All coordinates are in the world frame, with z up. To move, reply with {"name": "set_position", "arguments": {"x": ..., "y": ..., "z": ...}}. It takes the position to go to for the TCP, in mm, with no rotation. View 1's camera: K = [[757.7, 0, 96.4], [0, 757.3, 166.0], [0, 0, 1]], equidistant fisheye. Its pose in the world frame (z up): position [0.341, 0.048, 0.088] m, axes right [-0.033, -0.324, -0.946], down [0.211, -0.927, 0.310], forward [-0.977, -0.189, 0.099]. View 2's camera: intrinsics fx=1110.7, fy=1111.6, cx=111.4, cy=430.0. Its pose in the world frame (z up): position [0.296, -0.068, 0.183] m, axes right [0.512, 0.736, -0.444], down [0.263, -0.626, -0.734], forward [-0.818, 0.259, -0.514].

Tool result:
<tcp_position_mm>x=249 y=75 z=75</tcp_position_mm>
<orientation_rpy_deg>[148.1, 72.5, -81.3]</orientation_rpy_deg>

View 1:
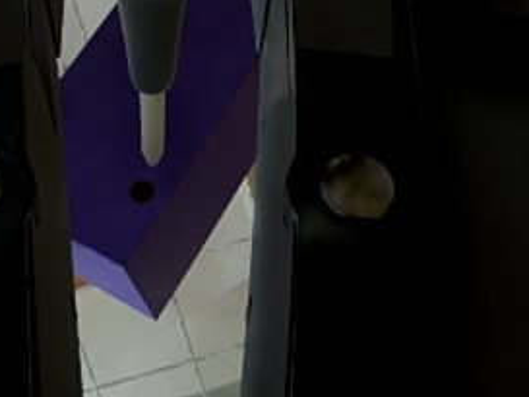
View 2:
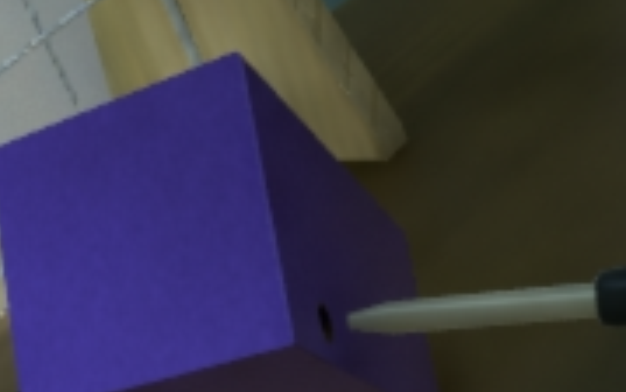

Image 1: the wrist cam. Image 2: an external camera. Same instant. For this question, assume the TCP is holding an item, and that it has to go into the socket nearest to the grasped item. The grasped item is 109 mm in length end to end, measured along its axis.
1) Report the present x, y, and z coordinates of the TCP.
x=249 y=75 z=75
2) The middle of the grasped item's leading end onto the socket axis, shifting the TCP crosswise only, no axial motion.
{"name": "set_position", "arguments": {"x": 253, "y": 71, "z": 79}}
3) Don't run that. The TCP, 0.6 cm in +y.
{"name": "set_position", "arguments": {"x": 249, "y": 81, "z": 75}}
